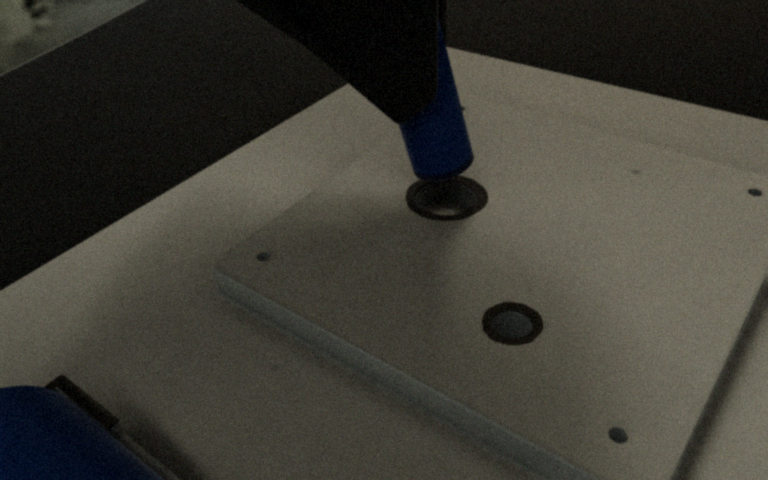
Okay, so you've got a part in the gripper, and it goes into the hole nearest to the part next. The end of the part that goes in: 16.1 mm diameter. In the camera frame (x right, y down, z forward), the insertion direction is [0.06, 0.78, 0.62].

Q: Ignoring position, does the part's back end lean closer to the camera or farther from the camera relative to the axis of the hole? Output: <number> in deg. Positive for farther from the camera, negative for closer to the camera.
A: +1.2
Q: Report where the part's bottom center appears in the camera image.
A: [443, 165]
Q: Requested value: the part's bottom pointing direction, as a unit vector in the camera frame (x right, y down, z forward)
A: [0.29, 0.77, 0.57]
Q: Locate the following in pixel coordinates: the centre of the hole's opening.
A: [445, 196]
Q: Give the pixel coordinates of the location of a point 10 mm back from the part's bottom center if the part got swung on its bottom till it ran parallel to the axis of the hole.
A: [443, 131]
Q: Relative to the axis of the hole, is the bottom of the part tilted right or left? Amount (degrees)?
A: 13.6° right
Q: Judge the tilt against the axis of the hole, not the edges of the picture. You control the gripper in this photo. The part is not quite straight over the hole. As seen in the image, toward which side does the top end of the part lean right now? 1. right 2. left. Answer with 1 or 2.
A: 2
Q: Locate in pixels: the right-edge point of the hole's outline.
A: [477, 196]
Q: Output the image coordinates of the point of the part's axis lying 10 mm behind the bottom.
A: [434, 131]
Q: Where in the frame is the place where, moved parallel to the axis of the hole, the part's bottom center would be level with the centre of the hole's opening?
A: [443, 196]
